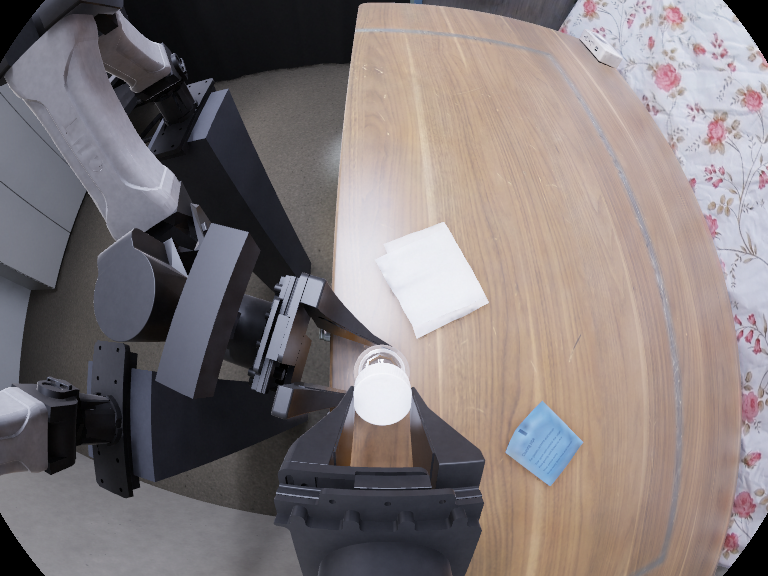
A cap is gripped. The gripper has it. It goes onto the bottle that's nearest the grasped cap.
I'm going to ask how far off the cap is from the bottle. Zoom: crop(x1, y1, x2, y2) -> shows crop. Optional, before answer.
crop(310, 320, 440, 450)
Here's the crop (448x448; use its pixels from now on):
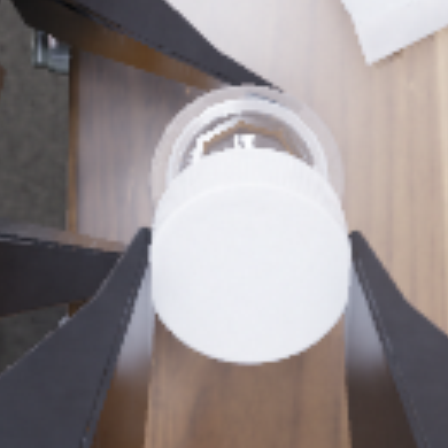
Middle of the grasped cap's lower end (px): [249, 236]
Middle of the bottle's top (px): [248, 175]
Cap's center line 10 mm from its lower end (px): [249, 258]
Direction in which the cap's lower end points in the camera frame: [-0.01, -0.11, 0.99]
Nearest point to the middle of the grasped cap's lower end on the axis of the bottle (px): [249, 170]
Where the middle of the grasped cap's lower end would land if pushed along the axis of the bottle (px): [248, 234]
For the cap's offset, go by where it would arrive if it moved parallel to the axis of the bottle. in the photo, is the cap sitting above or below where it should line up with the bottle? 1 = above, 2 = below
2
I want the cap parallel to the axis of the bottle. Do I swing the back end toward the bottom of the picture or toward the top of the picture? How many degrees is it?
24° up
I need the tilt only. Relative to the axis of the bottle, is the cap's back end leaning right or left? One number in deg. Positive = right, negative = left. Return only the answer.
0
